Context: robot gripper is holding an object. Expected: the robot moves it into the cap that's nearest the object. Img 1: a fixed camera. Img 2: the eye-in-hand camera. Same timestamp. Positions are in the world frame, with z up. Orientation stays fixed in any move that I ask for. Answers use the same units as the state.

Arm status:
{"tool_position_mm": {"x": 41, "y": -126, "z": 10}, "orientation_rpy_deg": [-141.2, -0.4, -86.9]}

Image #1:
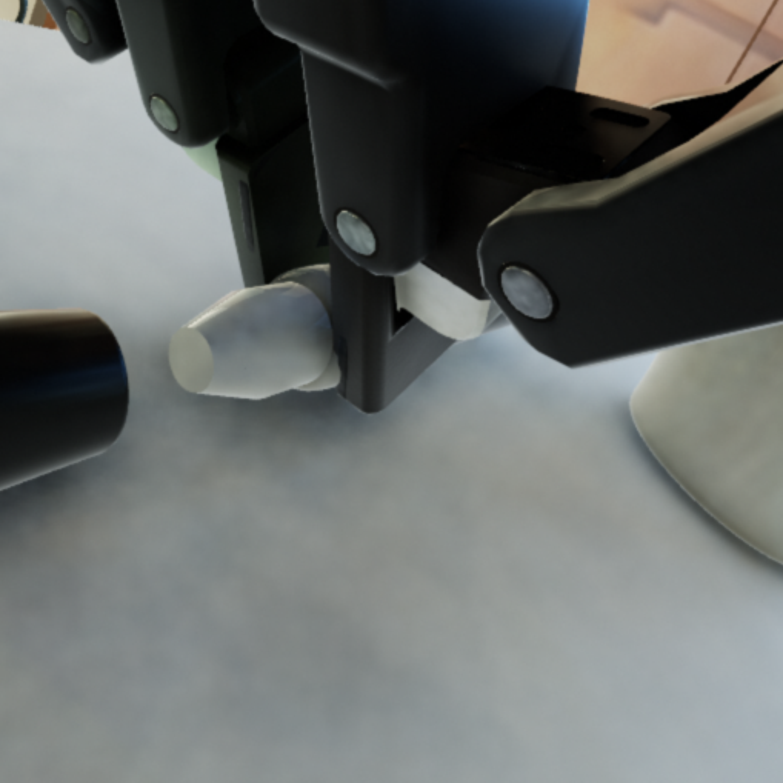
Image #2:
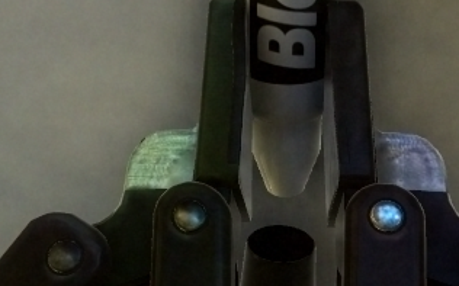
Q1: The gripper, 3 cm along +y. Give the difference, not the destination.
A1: {"x": 0, "y": 30, "z": 0}
